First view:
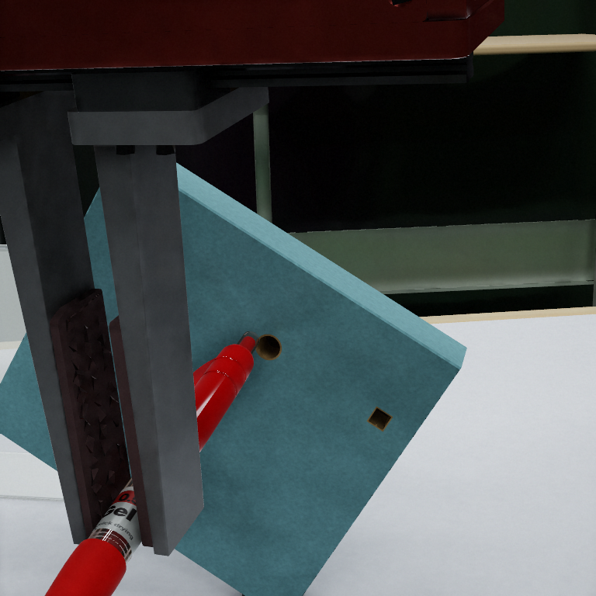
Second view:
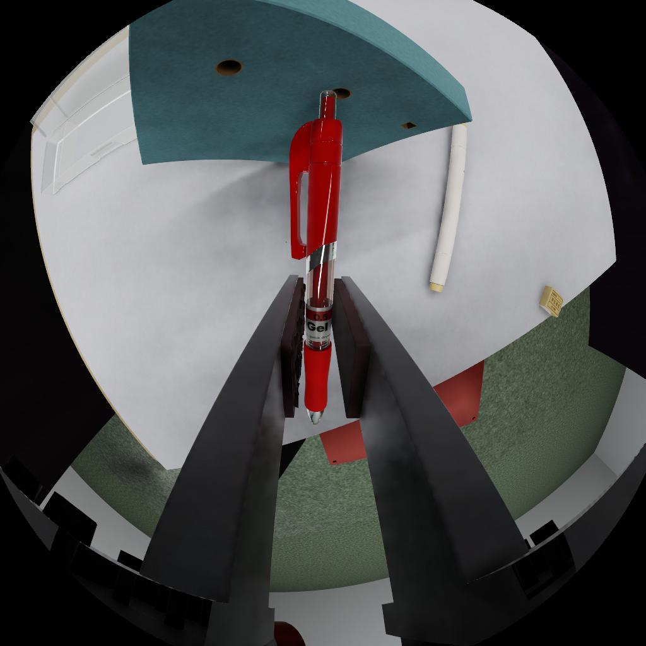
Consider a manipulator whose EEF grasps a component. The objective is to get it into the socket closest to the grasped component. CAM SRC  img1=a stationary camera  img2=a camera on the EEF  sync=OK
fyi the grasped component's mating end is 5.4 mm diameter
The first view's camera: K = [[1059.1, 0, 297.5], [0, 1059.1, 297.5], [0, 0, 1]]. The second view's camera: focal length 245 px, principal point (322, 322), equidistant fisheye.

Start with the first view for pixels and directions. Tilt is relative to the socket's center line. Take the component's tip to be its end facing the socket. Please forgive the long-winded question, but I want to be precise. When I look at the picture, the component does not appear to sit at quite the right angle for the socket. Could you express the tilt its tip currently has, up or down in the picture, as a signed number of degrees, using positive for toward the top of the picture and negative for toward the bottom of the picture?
+12.8°

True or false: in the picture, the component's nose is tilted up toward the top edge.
True

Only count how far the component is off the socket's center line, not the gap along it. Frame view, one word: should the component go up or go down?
down

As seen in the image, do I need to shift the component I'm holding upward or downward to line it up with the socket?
downward

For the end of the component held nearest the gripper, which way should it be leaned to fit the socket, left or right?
right

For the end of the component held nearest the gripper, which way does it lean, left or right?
left

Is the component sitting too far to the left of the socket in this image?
Yes

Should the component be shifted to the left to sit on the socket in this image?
No
